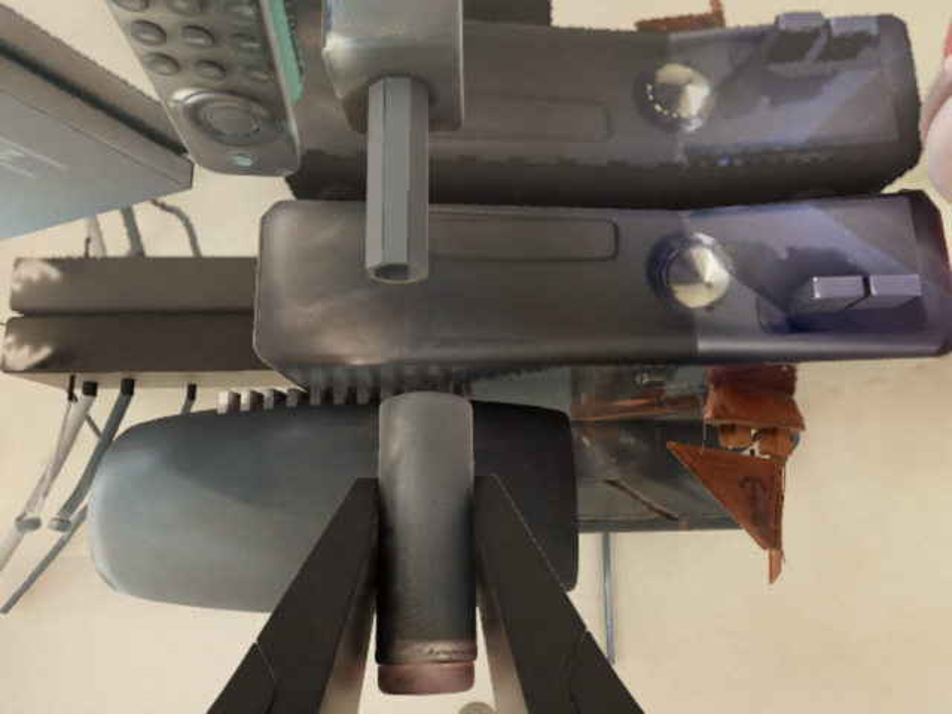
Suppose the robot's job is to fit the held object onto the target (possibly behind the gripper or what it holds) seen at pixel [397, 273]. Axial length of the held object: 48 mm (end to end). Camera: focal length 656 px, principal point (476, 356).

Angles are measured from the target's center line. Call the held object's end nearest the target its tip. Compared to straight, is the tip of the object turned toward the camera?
No

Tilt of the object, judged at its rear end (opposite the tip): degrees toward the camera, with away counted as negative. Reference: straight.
12.6°

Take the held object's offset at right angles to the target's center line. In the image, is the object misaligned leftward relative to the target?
No

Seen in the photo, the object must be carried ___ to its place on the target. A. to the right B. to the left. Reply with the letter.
B

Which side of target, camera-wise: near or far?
Near.

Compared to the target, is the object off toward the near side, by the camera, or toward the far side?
Toward the near side, 2.8 mm.

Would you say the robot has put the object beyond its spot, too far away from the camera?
No
